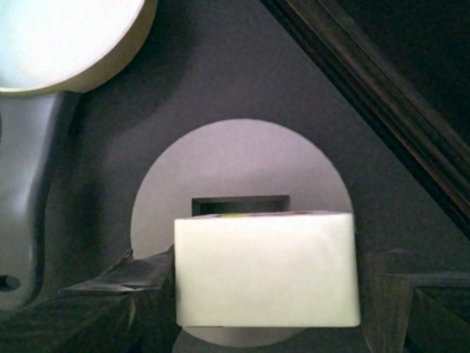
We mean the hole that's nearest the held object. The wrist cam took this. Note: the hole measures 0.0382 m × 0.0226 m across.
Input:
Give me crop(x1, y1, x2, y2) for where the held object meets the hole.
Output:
crop(140, 113, 380, 353)
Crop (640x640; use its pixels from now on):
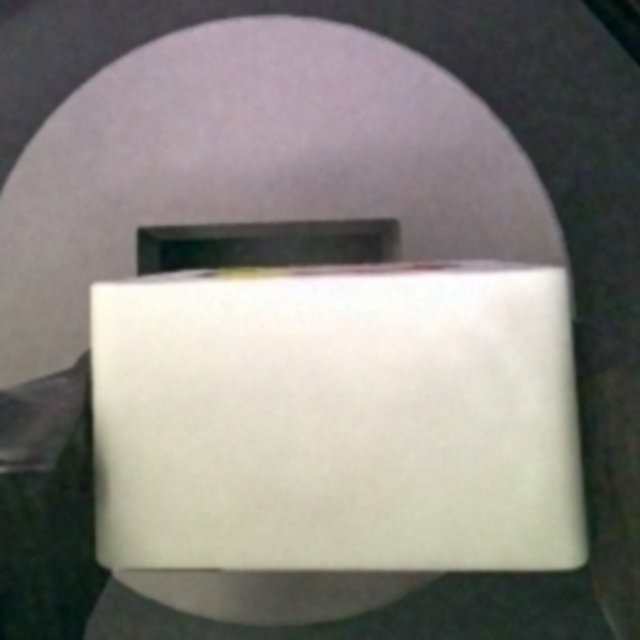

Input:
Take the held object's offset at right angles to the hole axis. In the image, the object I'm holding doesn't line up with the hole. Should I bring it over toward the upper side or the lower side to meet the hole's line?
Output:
upper

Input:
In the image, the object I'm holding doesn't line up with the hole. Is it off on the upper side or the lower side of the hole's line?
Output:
lower

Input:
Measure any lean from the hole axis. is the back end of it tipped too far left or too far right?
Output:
left

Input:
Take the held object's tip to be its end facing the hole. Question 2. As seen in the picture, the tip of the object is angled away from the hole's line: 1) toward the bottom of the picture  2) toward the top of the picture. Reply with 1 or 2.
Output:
2

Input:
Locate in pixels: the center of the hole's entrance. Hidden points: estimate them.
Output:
(270, 300)

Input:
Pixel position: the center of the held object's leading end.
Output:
(338, 352)

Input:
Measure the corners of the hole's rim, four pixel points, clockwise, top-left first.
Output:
(136, 226), (399, 217), (409, 378), (137, 386)

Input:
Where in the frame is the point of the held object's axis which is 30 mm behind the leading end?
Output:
(334, 402)

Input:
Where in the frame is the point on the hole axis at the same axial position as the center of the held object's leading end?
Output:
(267, 298)

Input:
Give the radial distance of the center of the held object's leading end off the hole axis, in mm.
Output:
11 mm
